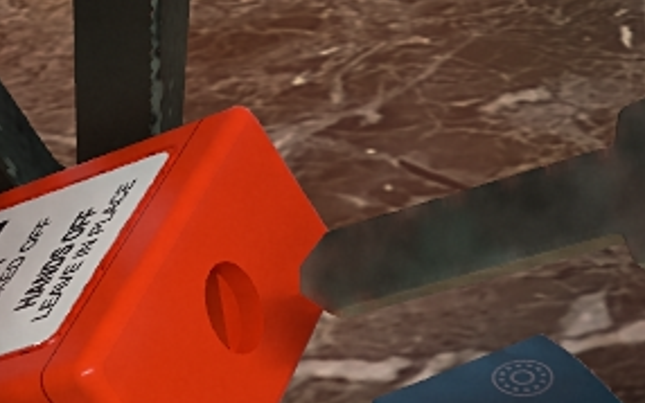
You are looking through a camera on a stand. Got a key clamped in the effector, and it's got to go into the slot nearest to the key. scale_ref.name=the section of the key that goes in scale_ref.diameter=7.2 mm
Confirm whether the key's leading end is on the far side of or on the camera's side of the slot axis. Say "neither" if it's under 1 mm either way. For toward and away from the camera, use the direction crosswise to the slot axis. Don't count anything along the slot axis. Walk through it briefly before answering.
Leading end at (305, 283), slot at (234, 307)
Gap along the axis ≈ 8.7 mm
Pushed straight in, it lands at (223, 307)
Its miss has a component of 10.4 px towards the camera
Scale that way ≈ 6.57 px/mm
Offset = 10.4 / 6.57 = 1.6 mm
=> Camera's side

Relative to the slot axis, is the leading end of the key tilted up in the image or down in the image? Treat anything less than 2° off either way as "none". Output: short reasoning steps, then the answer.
Leading end at (305, 283)
30 mm back along its center line: (637, 187)
If it were straight, that would be at (638, 186)
The difference has a component of 0.1 px up in the image
At about 13.62 px/mm, that's 0.1 / 13.62 = 0.0 mm
Its tail end leans asin(0.0 / 30) = 0° that way
=> none

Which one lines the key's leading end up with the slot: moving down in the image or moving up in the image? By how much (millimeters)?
Down, 0.3 mm
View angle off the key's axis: 58°
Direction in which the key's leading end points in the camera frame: [-0.80, 0.22, 0.56]
